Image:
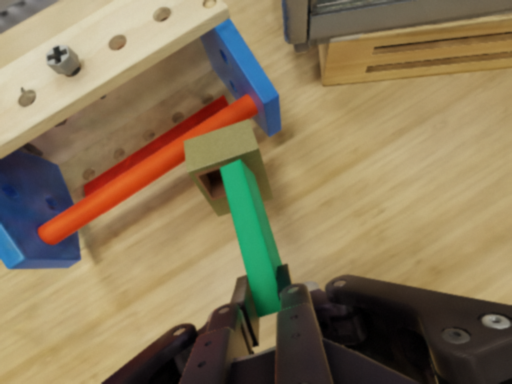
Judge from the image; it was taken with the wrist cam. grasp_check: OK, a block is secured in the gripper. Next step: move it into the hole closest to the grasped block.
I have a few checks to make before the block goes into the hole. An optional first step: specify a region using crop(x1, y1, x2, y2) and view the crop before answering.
crop(60, 50, 350, 340)
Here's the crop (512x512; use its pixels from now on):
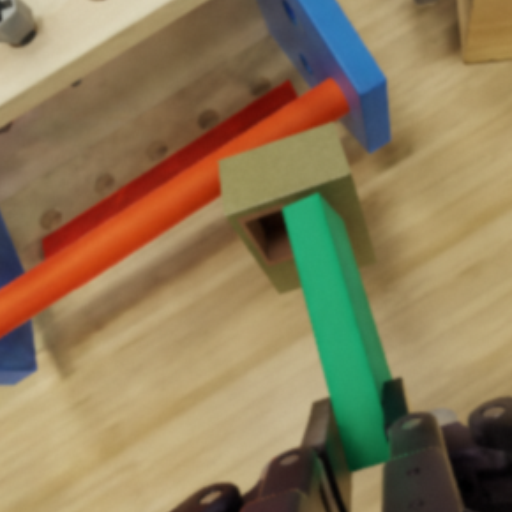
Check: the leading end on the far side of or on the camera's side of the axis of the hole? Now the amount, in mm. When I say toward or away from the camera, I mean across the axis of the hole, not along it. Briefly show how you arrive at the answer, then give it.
Leading end at (314,214), hole at (275,237)
Gap along the axis ≈ 8.2 mm
Pushed straight in, it lands at (310,198)
Its miss has a component of 30.2 px towards the camera
Scale that way ≈ 1.61 px/mm
Offset = 30.2 / 1.61 = 18.8 mm
Answer: 18.8 mm to the camera's side
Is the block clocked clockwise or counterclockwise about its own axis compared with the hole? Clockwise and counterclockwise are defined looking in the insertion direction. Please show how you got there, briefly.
Across its leading end, its midline runs from (296,221) to (331,206)
Matched to the hole, that would run from (295,220) to (332,208)
So it's rolled about 10° counterclockwise
Answer: counterclockwise
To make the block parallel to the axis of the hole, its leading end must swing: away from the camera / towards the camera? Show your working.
If it were straight, the block would be seen about 49° from end-on
It's seen about 63° from end-on
Its tail end leans 63 - 49 = 14° away from the camera, so its leading end points towards the camera
Answer: away
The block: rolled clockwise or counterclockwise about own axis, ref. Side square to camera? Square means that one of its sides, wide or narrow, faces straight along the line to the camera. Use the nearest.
counterclockwise
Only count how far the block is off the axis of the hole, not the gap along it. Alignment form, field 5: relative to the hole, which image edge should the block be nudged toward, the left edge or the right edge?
Left edge
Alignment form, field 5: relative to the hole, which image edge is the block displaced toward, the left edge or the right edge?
Right edge
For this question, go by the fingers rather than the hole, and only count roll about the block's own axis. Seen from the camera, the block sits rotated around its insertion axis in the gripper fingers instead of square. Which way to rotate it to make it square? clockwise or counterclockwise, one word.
clockwise
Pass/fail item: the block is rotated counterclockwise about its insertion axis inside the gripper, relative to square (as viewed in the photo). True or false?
True
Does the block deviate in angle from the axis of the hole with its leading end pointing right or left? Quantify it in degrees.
2 degrees left
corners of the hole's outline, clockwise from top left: (243,222), (281,209), (302,250), (269,261)
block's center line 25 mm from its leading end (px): (330,273)
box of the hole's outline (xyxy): [243, 209, 302, 261]
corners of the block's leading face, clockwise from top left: (280,207), (318,191), (343,219), (310,233)
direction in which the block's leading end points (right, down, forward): [-0.27, -0.89, 0.37]
